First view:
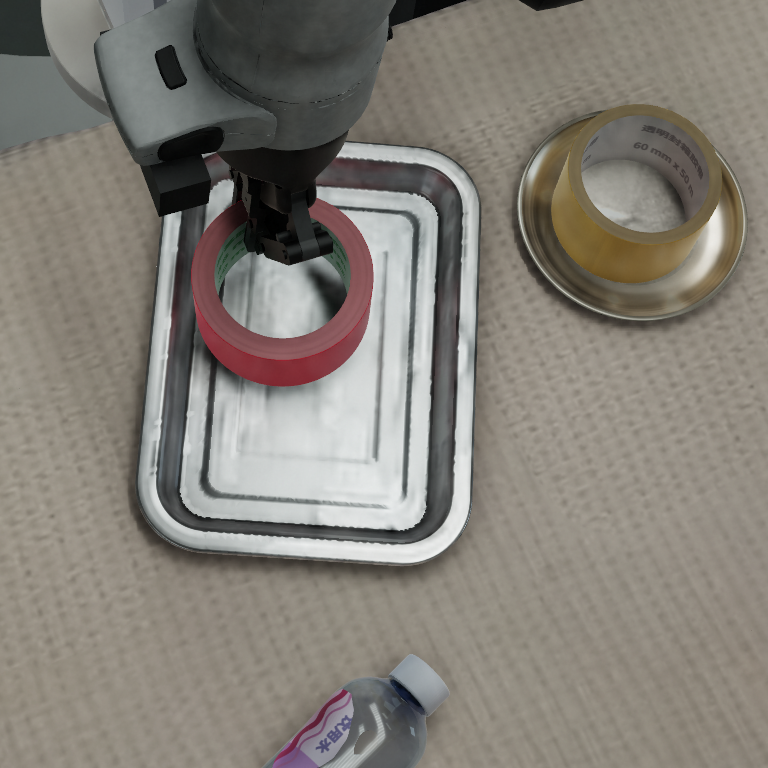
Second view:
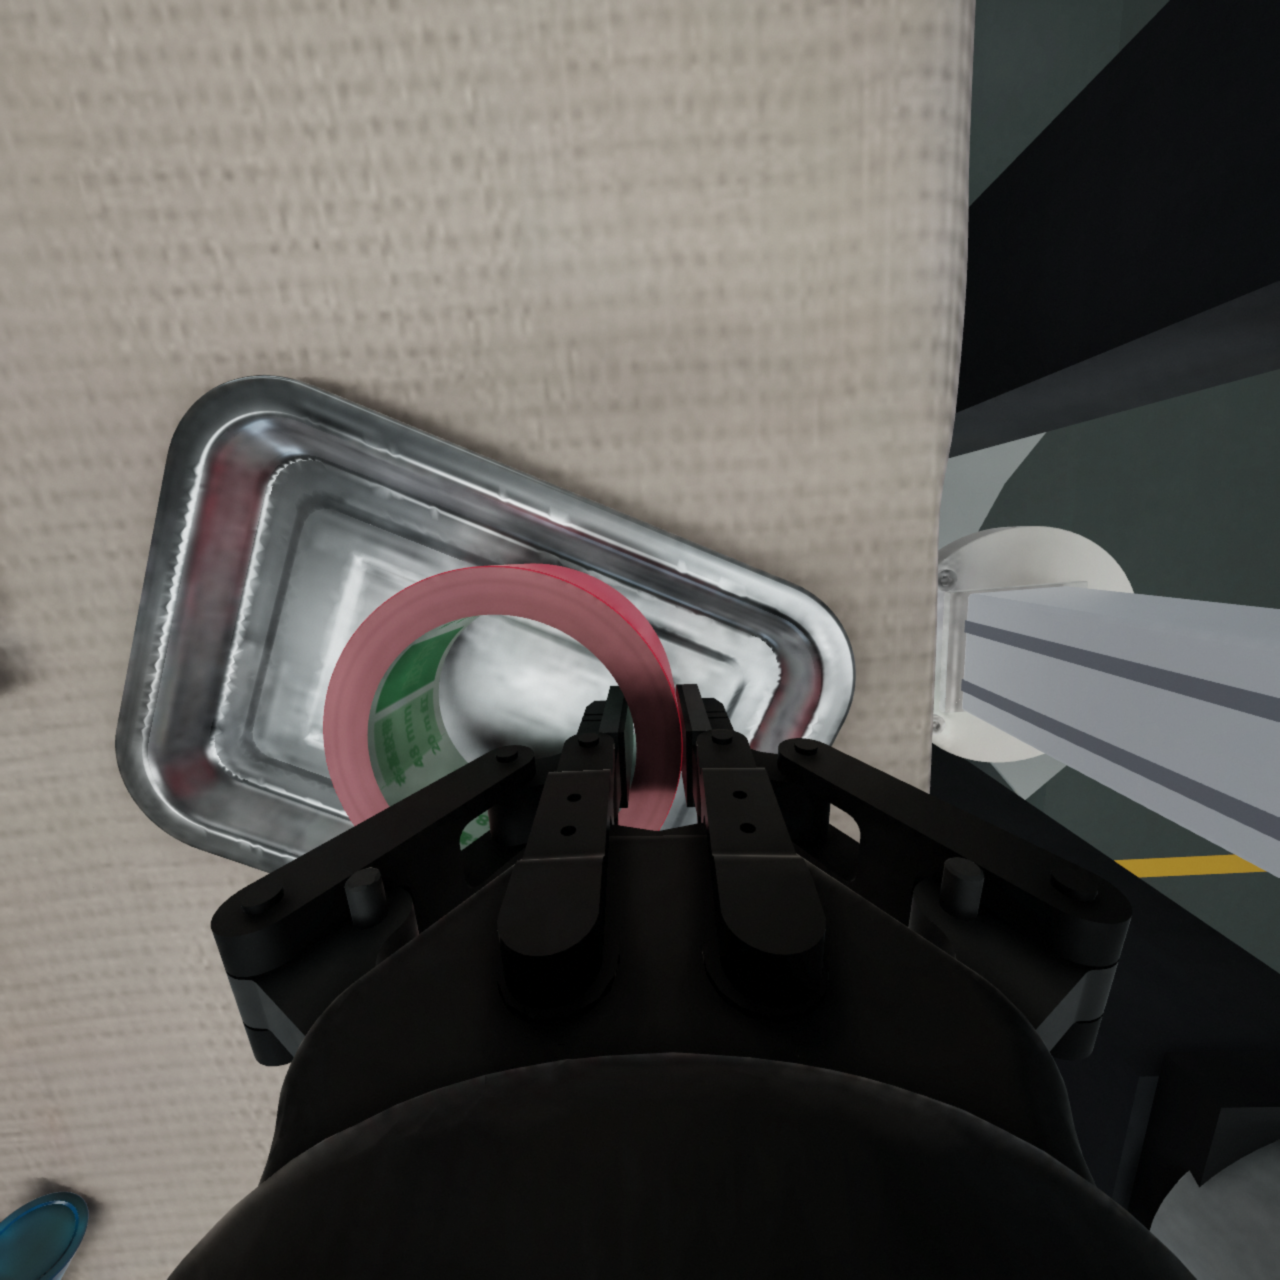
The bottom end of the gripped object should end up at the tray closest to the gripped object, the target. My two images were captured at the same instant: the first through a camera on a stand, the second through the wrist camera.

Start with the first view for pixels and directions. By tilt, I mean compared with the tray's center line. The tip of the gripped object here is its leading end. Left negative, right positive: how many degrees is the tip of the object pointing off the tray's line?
2°
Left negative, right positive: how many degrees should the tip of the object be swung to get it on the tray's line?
-2°
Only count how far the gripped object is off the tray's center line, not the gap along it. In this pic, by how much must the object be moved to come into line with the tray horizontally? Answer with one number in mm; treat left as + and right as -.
-20.2 mm
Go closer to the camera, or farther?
Closer.
